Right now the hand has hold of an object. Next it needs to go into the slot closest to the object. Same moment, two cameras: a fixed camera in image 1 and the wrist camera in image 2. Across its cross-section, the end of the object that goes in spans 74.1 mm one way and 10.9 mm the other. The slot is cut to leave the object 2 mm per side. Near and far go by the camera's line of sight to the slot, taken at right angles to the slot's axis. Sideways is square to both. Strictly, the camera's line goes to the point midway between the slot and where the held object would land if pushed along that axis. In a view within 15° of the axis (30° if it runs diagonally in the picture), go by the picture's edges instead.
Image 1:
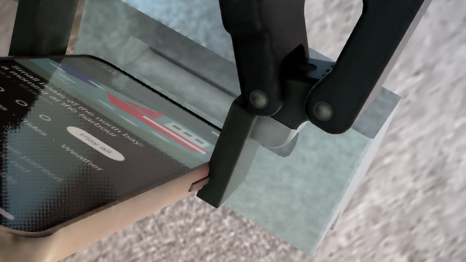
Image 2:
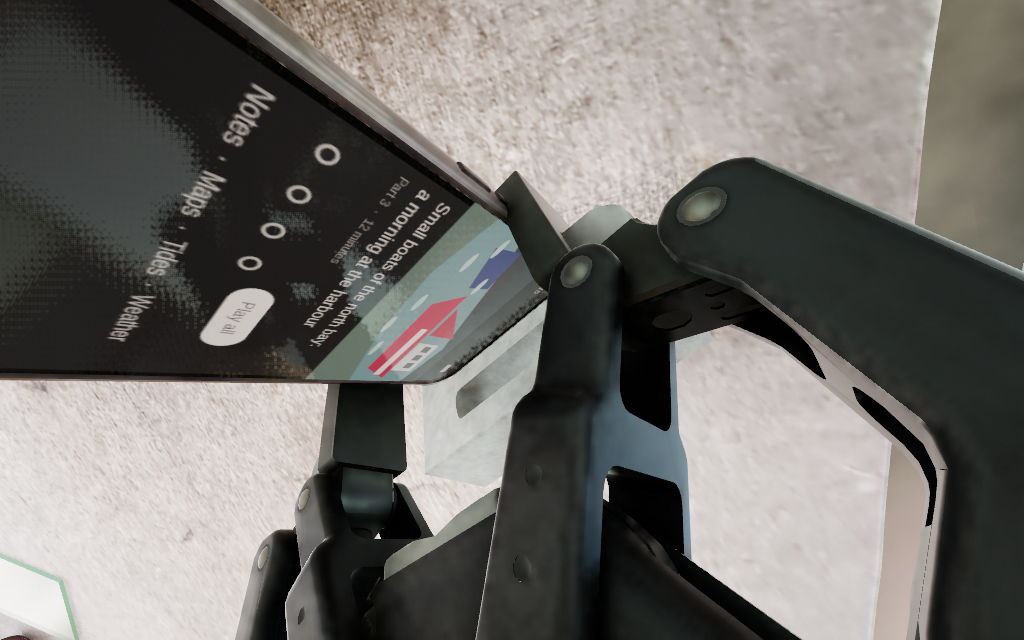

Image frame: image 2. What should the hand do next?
Swing the object's tail end 10° toward the top of the picture and 20° further from the camera, pivoting on its leading end. Shift the object 7.8 mm toward the bottom of the picture and 1.8 mm further from the camera. Then guide it straight in.
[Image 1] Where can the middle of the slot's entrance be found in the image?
[207, 96]
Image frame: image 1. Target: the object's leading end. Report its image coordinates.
[167, 109]
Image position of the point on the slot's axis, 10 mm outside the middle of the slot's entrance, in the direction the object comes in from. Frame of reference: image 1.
[194, 107]
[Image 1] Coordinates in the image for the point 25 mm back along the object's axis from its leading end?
[138, 115]
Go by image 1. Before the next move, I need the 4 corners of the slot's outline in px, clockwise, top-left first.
[128, 33], [302, 131], [288, 161], [120, 64]
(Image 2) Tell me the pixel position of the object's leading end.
[502, 324]
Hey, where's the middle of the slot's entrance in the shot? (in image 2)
[518, 356]
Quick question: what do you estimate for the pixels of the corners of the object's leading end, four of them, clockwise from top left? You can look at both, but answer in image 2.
[444, 358], [558, 261], [572, 281], [452, 379]
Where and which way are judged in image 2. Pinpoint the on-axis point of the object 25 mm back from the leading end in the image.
[458, 312]
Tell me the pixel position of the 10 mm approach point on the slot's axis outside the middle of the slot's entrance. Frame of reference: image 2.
[501, 347]
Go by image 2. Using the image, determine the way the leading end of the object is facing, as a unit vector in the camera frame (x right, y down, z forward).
[0.53, 0.16, 0.83]
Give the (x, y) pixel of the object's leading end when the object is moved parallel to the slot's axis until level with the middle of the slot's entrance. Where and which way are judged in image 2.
[530, 341]
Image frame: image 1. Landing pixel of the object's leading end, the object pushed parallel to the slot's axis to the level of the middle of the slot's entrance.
[189, 91]
